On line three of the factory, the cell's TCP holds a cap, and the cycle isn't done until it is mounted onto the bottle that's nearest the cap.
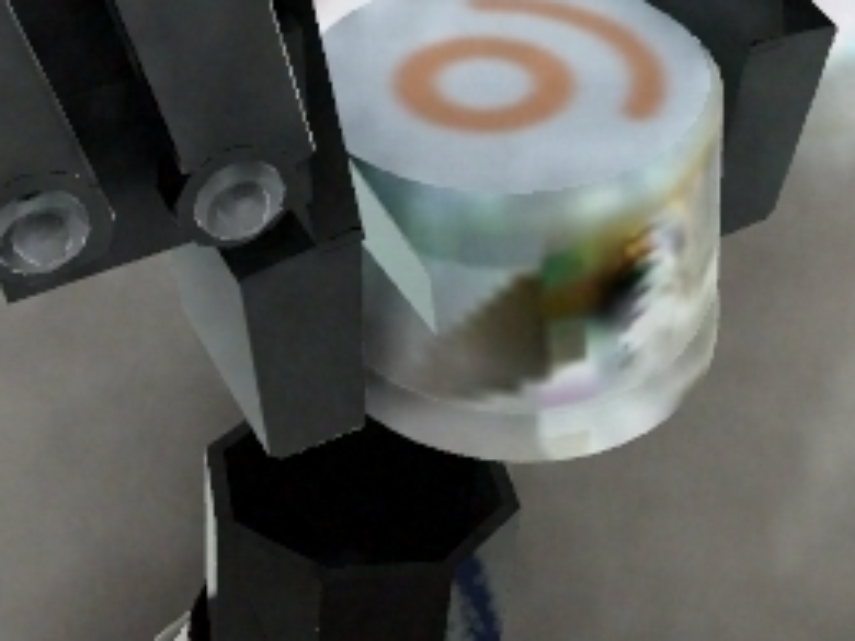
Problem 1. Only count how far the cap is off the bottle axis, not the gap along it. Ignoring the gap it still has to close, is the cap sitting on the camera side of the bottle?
No

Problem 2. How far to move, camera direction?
1.5 mm toward the camera.

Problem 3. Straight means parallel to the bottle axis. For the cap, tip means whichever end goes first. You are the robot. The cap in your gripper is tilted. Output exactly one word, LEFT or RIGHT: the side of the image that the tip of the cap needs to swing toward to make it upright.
LEFT

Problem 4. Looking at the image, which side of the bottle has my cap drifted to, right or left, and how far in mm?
Right, 10.5 mm

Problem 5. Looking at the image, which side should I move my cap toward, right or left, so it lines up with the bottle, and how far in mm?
Left, 10.5 mm

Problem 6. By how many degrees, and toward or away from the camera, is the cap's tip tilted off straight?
9 degrees, away from the camera.

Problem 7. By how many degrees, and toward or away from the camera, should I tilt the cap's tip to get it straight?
9 degrees, toward the camera.
